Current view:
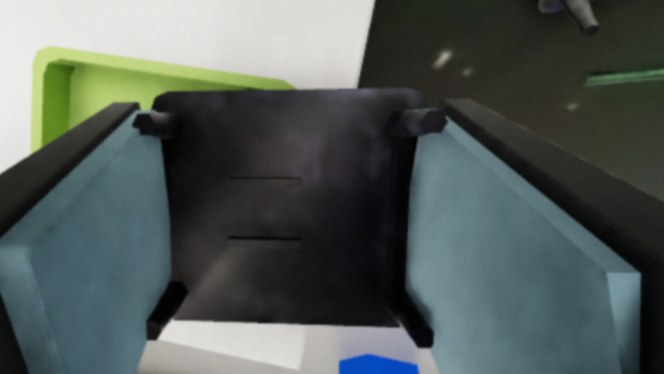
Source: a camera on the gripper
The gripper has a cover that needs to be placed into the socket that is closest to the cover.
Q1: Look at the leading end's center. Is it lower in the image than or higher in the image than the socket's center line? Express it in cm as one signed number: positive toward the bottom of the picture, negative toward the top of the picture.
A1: 0.12

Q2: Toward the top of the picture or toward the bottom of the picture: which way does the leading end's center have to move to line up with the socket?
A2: up

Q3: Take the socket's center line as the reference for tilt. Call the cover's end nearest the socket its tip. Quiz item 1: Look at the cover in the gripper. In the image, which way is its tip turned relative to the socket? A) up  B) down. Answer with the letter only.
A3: B

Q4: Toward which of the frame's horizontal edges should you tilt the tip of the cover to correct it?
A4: Toward the top edge

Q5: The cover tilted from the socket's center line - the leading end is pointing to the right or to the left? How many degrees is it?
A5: left, 3 degrees

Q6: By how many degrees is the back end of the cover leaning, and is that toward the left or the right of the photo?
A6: 3°, toward the right.

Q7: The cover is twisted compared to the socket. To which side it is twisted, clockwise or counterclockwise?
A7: Counterclockwise

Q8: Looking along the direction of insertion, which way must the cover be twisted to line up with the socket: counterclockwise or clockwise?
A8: clockwise
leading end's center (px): (282, 208)
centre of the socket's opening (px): (151, 184)
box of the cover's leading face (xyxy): [152, 87, 422, 321]
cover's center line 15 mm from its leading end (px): (283, 227)
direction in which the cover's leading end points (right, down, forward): [0.10, -0.14, 0.99]
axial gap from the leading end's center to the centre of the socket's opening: 1.07 cm
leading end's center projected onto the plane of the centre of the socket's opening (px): (285, 194)
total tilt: 6 degrees
